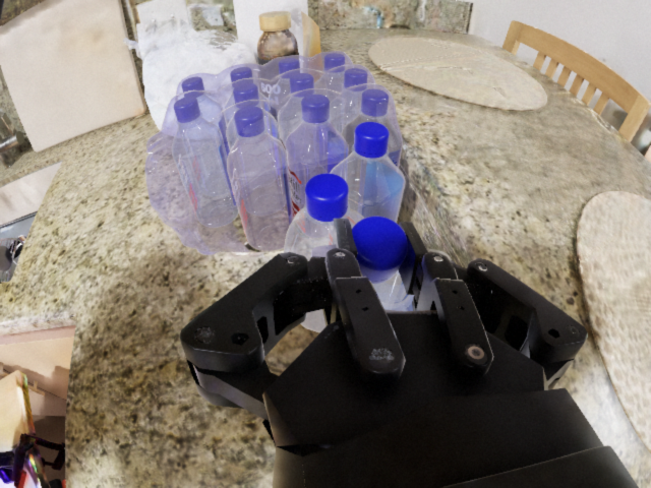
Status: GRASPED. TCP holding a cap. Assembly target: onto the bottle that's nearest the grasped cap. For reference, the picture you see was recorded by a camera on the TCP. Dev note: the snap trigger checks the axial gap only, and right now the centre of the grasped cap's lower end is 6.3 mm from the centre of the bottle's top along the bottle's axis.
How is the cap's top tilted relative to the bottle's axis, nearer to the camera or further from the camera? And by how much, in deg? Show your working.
If it were straight, the cap would be seen about 37° from end-on
It's seen about 27° from end-on
Its top leans 37 - 27 = 10° nearer to the camera, so its bottom points further from the camera
=> nearer, 10°

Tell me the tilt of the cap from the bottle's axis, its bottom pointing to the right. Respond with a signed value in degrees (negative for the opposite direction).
-6

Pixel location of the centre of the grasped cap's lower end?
(372, 257)

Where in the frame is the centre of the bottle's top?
(393, 269)

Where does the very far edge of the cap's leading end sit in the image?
(378, 234)

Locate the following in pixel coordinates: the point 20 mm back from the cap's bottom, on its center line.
(379, 239)

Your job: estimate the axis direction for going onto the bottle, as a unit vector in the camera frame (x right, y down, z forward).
[0.01, 0.62, 0.78]

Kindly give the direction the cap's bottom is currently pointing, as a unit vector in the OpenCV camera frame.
[-0.04, 0.46, 0.88]

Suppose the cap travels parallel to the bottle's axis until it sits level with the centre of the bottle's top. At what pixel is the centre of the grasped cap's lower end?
(371, 264)

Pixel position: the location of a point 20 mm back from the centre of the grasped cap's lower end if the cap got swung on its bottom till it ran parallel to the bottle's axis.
(377, 233)

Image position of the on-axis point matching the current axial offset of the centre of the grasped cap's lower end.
(395, 262)

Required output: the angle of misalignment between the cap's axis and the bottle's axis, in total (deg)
11°
